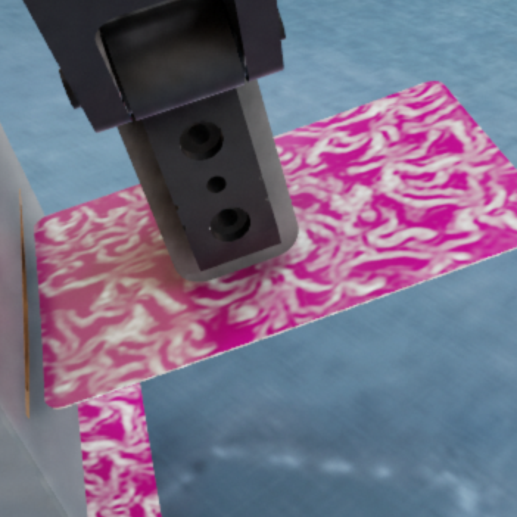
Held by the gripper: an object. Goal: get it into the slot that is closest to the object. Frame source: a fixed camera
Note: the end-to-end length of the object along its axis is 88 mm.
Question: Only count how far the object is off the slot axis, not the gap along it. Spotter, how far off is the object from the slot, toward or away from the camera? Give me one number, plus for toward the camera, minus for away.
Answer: +6 mm
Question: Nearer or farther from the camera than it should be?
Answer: nearer
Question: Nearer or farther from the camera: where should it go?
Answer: farther
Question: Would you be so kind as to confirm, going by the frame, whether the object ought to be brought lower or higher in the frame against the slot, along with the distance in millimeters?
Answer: Higher, 4 mm
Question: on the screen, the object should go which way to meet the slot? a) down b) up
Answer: b
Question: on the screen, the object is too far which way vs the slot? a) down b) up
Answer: a
